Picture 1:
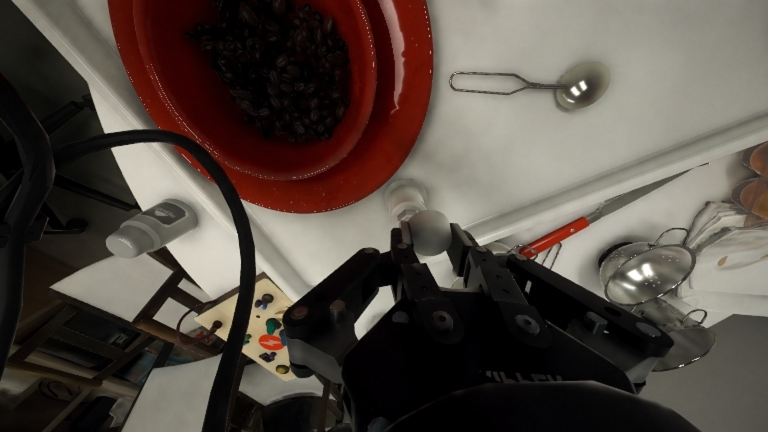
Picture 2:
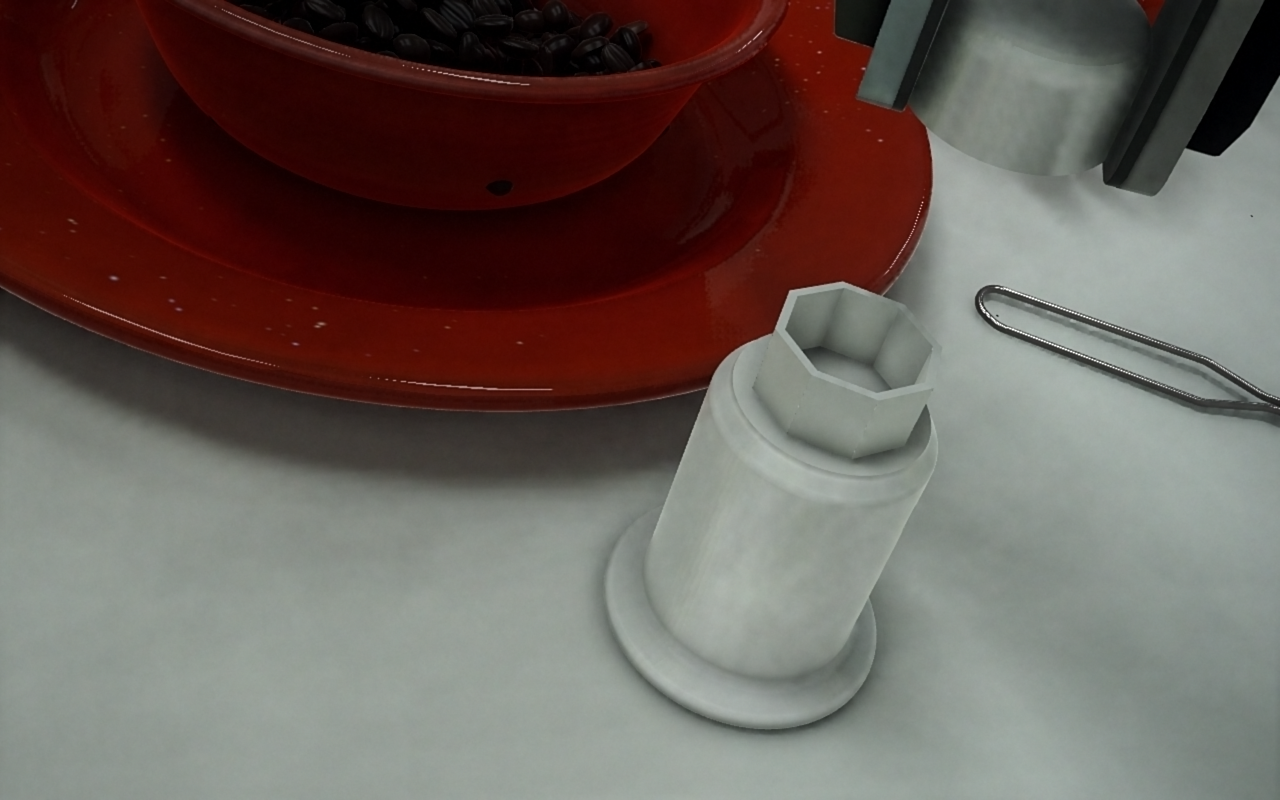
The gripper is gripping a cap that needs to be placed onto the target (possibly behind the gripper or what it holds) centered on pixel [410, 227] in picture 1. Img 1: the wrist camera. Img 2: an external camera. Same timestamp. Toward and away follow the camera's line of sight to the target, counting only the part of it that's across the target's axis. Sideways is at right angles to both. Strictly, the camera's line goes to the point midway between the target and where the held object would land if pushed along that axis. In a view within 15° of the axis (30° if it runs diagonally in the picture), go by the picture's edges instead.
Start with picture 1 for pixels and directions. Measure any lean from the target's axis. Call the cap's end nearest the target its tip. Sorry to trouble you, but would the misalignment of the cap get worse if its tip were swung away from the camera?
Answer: No
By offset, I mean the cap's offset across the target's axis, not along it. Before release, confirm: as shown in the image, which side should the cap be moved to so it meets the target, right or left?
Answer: Left
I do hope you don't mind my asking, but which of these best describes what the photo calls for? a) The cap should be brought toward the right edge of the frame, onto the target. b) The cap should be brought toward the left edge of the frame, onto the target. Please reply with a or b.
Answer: b
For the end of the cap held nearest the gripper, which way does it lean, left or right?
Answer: left
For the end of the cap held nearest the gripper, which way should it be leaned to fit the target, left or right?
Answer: right
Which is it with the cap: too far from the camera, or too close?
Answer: Too close to the camera, 16 mm.
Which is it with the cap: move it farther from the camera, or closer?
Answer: Move it farther from the camera, 16 mm.
